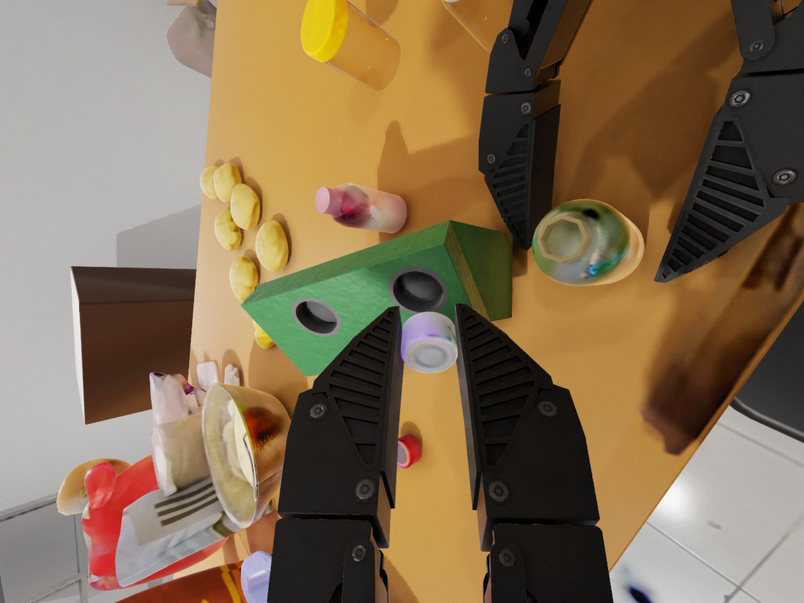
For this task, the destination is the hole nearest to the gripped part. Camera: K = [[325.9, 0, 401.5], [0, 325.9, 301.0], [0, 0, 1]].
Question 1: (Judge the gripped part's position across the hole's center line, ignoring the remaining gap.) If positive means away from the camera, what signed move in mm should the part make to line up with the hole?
+2.0 mm
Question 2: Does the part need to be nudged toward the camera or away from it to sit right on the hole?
Away from it
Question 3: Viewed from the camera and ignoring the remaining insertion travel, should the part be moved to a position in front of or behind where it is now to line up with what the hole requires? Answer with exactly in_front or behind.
behind
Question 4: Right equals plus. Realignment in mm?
-9.2 mm
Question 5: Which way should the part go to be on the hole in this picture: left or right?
left
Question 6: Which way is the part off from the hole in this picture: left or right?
right
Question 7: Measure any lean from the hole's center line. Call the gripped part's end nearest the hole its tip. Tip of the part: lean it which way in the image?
Right
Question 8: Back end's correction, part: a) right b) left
b
